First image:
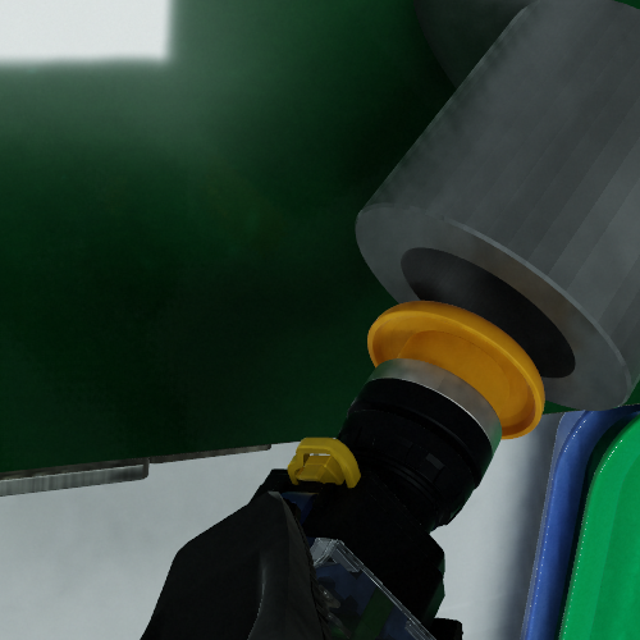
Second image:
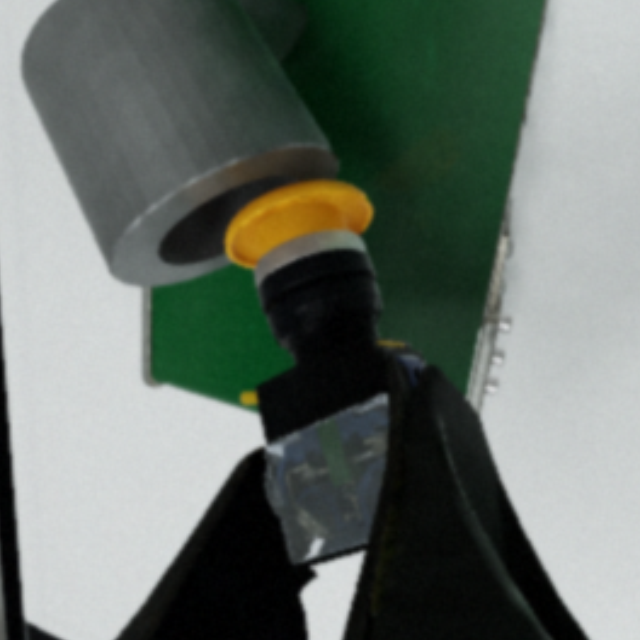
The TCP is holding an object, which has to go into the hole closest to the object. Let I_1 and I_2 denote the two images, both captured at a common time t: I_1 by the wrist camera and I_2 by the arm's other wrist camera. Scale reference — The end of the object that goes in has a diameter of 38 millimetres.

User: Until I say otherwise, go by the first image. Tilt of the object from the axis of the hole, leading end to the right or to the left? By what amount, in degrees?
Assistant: 5° left
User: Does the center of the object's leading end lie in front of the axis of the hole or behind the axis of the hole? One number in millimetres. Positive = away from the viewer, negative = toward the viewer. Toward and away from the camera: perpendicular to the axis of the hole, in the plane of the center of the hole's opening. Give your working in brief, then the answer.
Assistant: The first image: leading end at (463, 357), hole at (485, 315)
The second image: leading end at (295, 215), hole at (233, 223)
Let g be the gap along the axis, d the offset away from the first image's camera, and s the offset to the right in the first image
s ≈ 1.0 mm
In the first image it looks 9.5 mm out along the axis: 0.94 g + 0.34 d = 9.5
In the second image it looks 14.8 mm across the axis (right is positive): 0.94 d + 0.33 s = 14.8
Solving: g = 4.5 mm, d = 15.4 mm
So: +15.4
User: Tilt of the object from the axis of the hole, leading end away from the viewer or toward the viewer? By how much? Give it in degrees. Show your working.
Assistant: If it were straight, the object would be seen about 73° from end-on
It's seen about 58° from end-on
Its rear end leans 73 - 58 = 15° toward the viewer, so its leading end points away from the viewer
So: 15° away
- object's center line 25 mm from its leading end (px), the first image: (407, 458)
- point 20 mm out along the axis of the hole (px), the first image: (426, 401)
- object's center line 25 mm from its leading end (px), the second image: (322, 304)
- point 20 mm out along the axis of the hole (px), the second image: (271, 292)
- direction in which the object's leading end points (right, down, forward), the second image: [-0.29, -0.85, 0.45]
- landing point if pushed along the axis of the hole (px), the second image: (287, 201)
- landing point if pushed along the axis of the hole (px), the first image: (475, 339)
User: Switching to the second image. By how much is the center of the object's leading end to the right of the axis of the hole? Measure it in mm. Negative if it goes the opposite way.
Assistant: +14.5
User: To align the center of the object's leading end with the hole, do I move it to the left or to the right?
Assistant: left
